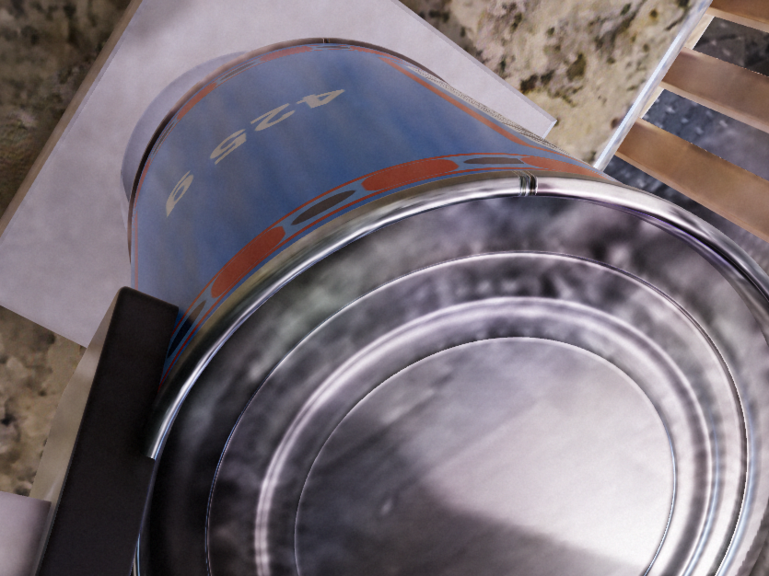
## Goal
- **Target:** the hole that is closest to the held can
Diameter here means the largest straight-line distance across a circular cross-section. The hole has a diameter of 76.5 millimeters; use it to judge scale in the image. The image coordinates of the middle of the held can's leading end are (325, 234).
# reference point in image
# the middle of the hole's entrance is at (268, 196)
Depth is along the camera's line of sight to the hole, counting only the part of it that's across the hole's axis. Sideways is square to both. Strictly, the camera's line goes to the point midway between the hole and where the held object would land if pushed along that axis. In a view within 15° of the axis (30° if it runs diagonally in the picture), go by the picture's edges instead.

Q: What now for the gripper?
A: Shift the held can 7.9 mm left and 11.4 mm to the far side. Then push it straight in.
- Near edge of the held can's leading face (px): (238, 55)
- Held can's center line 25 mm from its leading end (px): (348, 273)
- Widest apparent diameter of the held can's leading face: 381 px
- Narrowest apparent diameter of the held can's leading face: 364 px
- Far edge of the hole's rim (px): (327, 312)
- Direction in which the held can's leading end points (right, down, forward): [-0.26, -0.38, 0.89]
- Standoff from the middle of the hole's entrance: 80.5 mm
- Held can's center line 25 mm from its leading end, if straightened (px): (348, 275)
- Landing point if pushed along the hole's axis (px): (275, 145)
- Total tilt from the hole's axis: 1°
